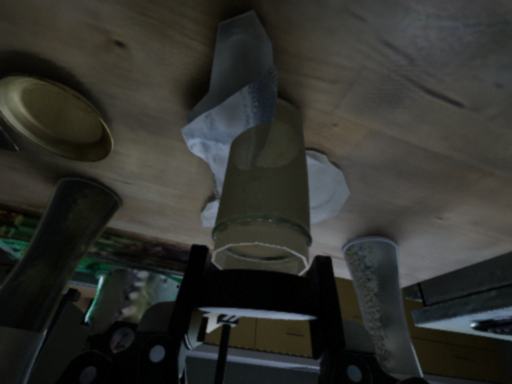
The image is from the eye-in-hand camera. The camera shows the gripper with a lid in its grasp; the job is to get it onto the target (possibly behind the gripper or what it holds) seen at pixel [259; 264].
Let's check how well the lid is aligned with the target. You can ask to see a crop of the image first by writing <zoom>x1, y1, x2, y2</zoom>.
<zoom>190, 184, 390, 384</zoom>
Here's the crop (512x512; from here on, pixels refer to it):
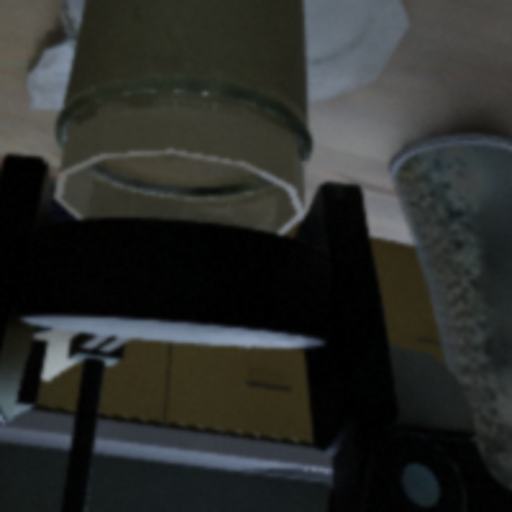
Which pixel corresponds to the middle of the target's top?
(177, 206)
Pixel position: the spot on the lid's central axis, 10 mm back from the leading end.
(172, 312)
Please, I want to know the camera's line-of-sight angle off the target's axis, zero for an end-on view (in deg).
69 degrees
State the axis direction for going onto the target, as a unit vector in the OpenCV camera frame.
[0.09, -0.79, 0.60]
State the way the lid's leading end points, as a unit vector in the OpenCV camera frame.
[0.08, -0.87, 0.49]
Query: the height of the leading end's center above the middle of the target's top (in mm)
7.5 mm
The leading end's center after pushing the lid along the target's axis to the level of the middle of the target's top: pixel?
(180, 206)
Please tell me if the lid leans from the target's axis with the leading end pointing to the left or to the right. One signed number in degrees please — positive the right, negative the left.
0
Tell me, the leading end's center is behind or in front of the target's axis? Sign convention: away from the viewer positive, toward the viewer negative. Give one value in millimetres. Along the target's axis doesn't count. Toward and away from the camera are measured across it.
+0.2
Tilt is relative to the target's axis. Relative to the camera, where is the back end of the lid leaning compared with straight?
Away from the camera
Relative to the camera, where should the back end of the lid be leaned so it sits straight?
Toward the camera
